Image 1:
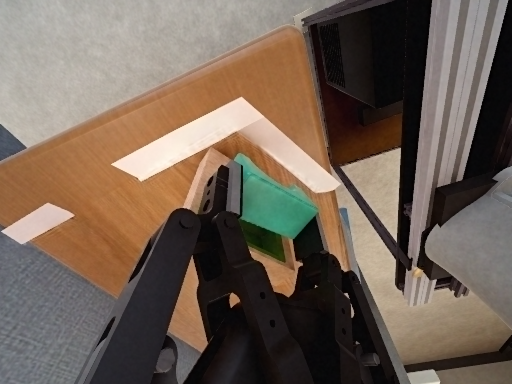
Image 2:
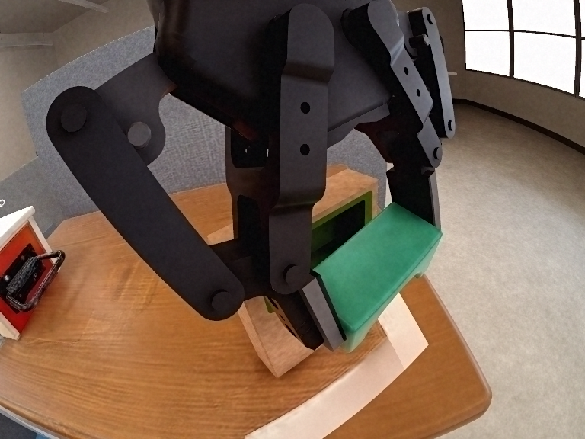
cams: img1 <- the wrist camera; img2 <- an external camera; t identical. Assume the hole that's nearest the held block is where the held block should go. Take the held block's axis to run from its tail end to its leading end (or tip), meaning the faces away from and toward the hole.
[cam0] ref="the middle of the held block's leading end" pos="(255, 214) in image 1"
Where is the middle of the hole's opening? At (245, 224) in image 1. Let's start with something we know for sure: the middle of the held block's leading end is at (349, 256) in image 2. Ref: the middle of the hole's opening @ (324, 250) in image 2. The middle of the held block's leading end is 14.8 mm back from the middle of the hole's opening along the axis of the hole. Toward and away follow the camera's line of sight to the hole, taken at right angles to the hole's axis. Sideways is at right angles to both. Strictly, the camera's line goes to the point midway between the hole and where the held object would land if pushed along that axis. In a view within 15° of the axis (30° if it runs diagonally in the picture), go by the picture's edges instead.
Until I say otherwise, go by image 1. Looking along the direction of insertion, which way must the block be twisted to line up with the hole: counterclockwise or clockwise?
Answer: clockwise
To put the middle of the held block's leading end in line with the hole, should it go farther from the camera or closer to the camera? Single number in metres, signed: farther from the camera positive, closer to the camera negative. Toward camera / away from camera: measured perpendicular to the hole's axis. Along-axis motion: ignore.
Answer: 0.004
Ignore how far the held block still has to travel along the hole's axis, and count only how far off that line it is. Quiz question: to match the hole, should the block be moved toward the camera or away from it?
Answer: Away from it
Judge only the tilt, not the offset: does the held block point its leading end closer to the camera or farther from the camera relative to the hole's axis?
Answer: Closer
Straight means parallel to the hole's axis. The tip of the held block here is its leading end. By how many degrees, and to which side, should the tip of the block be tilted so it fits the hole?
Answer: 6° to the left
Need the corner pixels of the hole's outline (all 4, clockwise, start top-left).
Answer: (212, 192), (274, 226), (279, 256), (205, 221)
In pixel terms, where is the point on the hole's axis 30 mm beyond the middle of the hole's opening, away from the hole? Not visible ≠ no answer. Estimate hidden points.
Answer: (271, 198)
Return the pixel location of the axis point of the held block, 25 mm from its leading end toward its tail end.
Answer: (276, 186)
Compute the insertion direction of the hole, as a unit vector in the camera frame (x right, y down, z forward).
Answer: [-0.61, 0.66, 0.44]
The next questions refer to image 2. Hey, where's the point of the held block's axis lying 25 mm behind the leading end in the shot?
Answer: (392, 289)
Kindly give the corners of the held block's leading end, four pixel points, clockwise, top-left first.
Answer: (295, 280), (392, 199), (385, 238), (303, 312)
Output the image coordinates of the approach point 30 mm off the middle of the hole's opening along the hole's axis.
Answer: (371, 280)
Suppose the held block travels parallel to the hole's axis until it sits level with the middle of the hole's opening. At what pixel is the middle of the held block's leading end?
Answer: (327, 242)
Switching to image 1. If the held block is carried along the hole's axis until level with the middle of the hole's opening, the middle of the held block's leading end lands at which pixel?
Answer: (242, 226)
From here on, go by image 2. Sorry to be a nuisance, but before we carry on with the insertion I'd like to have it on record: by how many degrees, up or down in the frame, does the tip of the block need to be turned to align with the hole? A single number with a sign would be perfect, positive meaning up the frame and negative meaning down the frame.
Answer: -5°
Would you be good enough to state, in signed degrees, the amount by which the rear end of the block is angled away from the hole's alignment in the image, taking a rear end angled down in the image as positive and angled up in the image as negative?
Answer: +5°
